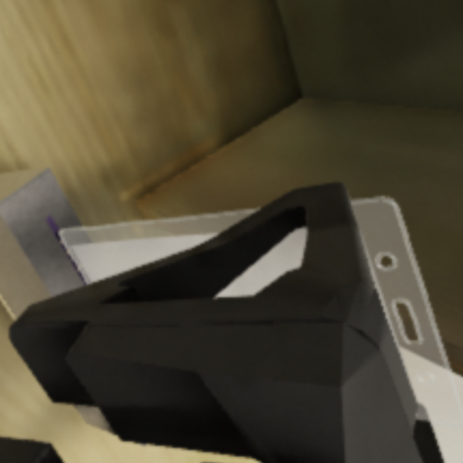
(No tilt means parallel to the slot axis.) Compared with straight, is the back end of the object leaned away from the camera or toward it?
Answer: Away from the camera
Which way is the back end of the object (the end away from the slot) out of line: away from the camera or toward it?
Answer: Away from the camera
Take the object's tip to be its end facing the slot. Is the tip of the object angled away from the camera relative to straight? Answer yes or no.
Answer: no
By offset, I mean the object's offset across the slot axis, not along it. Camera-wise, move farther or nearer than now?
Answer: Farther
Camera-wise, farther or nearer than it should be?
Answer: Nearer
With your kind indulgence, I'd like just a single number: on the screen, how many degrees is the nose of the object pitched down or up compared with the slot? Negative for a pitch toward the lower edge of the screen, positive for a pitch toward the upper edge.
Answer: -5°
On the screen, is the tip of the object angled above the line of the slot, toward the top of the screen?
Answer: No
